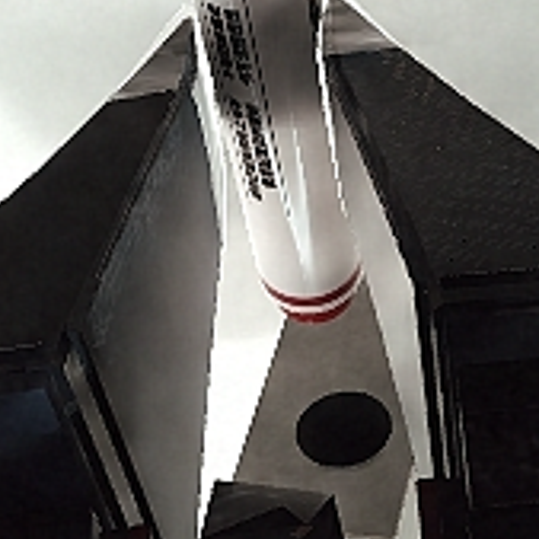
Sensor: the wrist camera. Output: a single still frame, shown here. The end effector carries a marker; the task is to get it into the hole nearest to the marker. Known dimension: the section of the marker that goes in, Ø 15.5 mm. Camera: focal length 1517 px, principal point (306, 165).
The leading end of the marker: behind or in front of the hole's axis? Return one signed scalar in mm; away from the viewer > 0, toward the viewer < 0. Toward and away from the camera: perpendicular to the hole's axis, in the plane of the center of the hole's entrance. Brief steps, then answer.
Leading end at (315, 292), hole at (343, 428)
Gap along the axis ≈ 34.6 mm
Pushed straight in, it lands at (347, 440)
Its miss has a component of 12.1 px toward the viewer
Scale that way ≈ 4.62 px/mm
Offset = 12.1 / 4.62 = 2.6 mm
Answer: -2.6

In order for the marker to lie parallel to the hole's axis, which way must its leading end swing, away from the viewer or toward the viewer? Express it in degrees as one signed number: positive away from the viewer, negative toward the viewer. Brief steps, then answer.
If it were straight, the marker would be seen about 46° from end-on
It's seen about 33° from end-on
Its tail end leans 46 - 33 = 13° toward the viewer, so its leading end points away from the viewer
Answer: -13

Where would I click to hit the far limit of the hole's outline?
(335, 392)

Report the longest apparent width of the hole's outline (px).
97

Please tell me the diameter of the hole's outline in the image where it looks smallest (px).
74

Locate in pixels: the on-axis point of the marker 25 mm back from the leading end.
(295, 194)

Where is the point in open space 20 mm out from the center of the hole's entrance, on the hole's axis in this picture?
(325, 346)

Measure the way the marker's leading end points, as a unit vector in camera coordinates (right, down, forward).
[0.11, 0.61, 0.79]
